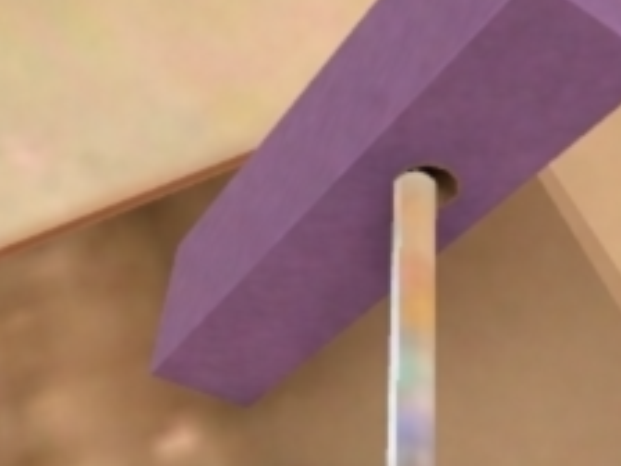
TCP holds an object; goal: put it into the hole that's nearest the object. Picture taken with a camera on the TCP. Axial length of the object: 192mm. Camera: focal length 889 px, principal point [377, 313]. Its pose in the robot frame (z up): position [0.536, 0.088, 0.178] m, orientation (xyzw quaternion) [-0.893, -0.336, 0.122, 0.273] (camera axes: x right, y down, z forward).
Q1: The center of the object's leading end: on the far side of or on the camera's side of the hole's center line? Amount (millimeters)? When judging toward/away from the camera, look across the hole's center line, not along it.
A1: camera's side, 2.8 mm
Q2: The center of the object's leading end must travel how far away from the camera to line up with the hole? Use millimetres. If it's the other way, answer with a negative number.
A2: +2.8
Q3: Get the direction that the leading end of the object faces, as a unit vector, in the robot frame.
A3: [-0.63, 0.76, 0.11]
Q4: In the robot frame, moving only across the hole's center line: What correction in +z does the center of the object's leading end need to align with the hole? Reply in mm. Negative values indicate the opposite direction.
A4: -2.8
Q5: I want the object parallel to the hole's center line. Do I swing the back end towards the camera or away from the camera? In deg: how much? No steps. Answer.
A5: towards, 7 deg
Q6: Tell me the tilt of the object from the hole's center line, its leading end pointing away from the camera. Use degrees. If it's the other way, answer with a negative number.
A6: -7
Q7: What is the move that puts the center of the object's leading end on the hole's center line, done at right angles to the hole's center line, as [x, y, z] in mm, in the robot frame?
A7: [1.4, 1.2, -2.8]
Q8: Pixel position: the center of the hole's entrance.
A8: [427, 187]
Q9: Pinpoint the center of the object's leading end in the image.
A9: [415, 177]
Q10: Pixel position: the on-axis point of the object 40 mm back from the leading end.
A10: [411, 422]
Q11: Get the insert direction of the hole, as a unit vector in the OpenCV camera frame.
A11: [0.05, -0.82, 0.57]
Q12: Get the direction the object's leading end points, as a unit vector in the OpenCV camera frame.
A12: [0.03, -0.88, 0.47]
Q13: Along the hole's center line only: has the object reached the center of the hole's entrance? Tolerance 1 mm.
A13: yes
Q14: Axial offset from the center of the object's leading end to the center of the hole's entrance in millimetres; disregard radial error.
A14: 0.6 mm
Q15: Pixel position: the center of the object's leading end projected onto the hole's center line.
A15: [427, 189]
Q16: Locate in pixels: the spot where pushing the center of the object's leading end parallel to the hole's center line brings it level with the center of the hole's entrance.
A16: [415, 174]
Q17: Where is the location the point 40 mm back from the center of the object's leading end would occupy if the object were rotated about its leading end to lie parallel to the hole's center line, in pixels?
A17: [406, 407]
